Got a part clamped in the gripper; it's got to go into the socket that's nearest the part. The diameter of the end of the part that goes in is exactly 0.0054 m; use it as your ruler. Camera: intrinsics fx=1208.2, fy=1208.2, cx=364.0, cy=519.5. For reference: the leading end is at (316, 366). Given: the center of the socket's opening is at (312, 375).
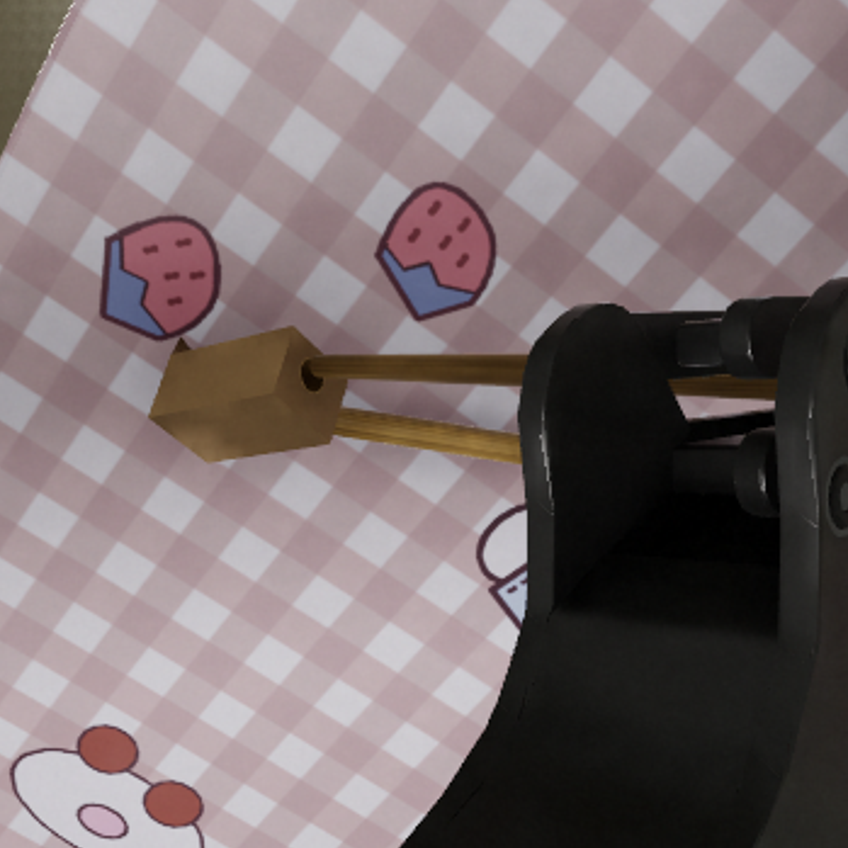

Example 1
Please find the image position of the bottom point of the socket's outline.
(315, 392)
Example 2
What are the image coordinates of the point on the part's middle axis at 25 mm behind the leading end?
(384, 367)
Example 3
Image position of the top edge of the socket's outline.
(308, 358)
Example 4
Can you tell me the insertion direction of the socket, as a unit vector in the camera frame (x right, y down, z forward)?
[-0.79, 0.08, 0.61]
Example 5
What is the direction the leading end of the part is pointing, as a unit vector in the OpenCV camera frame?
[-0.59, -0.11, 0.80]
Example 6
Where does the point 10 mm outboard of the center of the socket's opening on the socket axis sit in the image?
(346, 368)
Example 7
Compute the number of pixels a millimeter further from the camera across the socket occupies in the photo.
2.8
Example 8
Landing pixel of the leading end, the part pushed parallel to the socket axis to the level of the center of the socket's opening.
(309, 367)
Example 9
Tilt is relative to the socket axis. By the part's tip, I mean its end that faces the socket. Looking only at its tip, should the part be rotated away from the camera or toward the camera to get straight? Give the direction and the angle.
Toward the camera, 18°
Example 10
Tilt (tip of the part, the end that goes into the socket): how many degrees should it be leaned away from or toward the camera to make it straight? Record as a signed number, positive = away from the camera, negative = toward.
-18°
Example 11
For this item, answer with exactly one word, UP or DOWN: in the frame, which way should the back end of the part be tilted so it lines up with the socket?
UP
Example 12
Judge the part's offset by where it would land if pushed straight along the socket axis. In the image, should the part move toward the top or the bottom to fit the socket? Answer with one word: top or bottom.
bottom
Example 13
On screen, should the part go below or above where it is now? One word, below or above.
below
